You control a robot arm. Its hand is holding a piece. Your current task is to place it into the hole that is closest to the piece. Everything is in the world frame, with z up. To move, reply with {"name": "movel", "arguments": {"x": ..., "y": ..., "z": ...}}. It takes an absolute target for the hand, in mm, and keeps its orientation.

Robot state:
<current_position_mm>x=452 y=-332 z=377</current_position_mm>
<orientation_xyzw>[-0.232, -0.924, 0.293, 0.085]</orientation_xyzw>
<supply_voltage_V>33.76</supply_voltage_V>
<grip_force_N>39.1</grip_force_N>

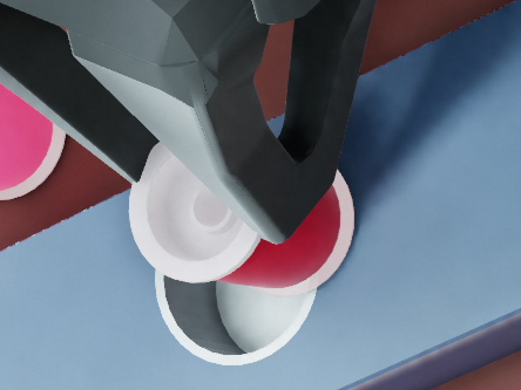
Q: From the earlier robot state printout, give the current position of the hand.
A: x=452 y=-332 z=377
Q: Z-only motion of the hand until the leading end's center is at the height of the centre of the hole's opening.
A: {"name": "movel", "arguments": {"x": 452, "y": -332, "z": 376}}
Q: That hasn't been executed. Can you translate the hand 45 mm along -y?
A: {"name": "movel", "arguments": {"x": 452, "y": -377, "z": 377}}
